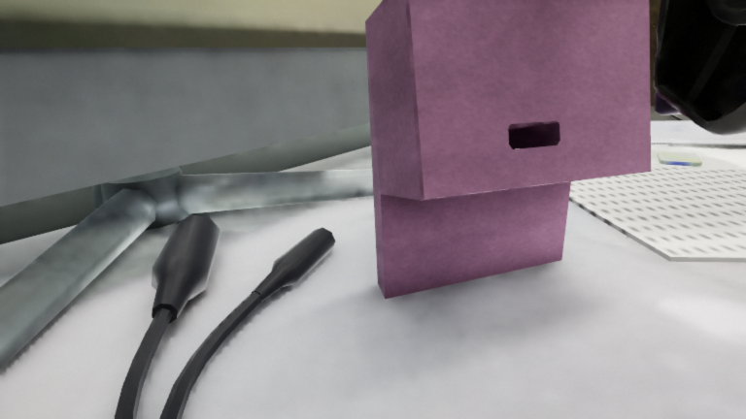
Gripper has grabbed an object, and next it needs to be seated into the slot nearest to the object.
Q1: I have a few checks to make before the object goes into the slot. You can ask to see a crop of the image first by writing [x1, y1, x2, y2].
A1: [406, 0, 746, 340]
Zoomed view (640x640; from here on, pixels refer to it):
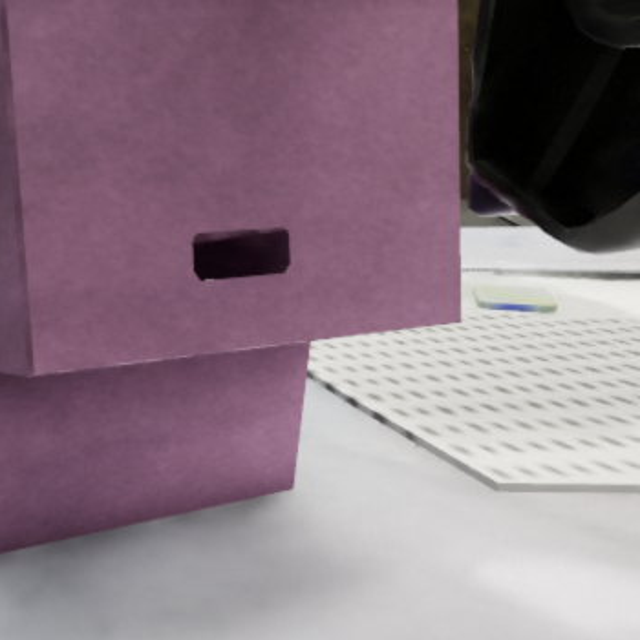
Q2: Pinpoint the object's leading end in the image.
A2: (523, 190)
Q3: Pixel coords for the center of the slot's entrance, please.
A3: (242, 253)
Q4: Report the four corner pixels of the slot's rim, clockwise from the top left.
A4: (192, 233), (288, 226), (290, 272), (194, 281)
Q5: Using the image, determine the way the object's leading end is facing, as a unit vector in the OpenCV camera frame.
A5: [-0.14, -0.09, 0.99]
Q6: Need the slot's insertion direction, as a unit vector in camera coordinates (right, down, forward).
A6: [-0.30, -0.09, 0.95]
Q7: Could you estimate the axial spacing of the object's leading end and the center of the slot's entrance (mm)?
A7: 34.1
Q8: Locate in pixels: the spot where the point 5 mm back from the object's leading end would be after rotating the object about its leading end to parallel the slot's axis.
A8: (588, 180)
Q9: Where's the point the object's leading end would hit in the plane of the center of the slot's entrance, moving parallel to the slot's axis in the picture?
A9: (246, 235)
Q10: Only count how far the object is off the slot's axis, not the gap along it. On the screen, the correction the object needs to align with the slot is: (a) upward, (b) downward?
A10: (b) downward
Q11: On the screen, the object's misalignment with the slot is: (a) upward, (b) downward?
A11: (a) upward
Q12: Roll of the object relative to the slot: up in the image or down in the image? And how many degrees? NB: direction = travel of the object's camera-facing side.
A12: 1° up
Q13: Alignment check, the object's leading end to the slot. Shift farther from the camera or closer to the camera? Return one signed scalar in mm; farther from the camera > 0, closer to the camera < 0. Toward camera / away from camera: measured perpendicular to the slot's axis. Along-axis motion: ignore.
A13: -0.9
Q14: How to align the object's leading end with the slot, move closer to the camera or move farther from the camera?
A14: Closer
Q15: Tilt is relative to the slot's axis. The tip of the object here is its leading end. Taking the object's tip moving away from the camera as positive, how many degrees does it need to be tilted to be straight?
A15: -9°
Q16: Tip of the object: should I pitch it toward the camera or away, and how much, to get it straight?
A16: Toward, 9°
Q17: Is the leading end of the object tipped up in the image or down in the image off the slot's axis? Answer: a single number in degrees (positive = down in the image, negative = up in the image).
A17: 1
